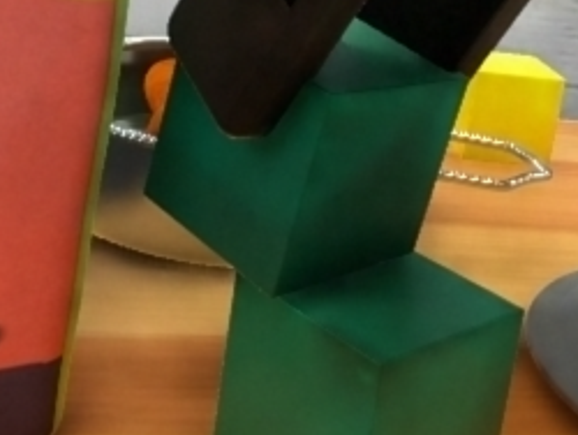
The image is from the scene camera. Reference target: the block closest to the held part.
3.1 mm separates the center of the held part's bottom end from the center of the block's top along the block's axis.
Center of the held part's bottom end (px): (281, 225)
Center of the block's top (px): (382, 288)
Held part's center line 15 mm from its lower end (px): (306, 134)
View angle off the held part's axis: 62°
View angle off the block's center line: 65°
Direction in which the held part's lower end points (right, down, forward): [-0.29, 0.92, 0.25]
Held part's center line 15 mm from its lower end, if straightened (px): (295, 128)
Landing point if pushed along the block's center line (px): (278, 244)
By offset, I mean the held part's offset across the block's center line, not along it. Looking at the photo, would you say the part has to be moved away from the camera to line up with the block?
No
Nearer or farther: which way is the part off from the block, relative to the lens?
Farther
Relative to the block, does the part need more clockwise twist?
Yes.
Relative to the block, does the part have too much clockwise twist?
No.
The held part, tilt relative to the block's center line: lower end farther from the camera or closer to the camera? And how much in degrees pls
6° farther
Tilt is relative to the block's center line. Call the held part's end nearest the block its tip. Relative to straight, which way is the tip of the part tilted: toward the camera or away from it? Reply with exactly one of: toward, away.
away
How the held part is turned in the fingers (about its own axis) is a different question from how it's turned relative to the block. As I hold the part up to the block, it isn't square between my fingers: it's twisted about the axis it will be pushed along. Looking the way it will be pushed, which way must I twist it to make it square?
Clockwise
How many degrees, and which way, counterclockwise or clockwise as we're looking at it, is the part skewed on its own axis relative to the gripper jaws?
5 degrees counterclockwise
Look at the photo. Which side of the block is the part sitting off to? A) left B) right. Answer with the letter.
A
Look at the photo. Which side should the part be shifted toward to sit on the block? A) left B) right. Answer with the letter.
B
